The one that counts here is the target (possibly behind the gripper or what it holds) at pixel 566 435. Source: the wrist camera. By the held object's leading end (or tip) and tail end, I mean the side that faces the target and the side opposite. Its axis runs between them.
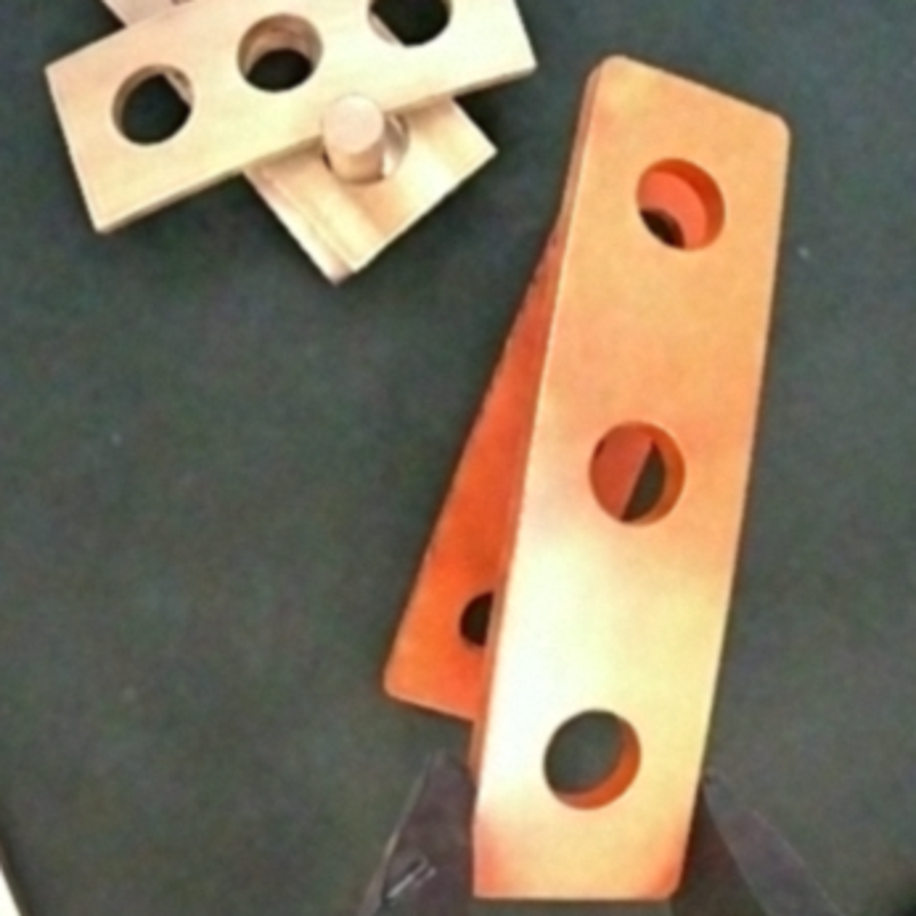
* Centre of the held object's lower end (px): (627,478)
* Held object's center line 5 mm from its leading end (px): (643,477)
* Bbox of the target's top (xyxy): [377, 109, 762, 738]
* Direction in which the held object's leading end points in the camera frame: [-0.35, -0.12, 0.93]
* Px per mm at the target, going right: 5.7
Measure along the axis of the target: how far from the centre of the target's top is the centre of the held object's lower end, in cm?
Unclear when looking along the axis: about 2.70 to 4.30 cm. A side view would help.
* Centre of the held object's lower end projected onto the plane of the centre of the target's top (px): (564,437)
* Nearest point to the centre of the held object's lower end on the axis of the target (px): (630,476)
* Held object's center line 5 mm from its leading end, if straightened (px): (639,485)
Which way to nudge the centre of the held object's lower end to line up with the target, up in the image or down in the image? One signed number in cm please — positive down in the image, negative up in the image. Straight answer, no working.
-0.02
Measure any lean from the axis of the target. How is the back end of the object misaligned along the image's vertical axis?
Tilted up
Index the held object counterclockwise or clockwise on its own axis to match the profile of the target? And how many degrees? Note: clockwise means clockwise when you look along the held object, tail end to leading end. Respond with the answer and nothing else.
Clockwise, 9.1 deg
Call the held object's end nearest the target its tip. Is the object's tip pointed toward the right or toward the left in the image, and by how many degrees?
Toward the left, 7.2°
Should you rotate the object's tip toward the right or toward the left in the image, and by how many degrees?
Toward the right, 7.2°
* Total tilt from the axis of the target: 13.2 deg
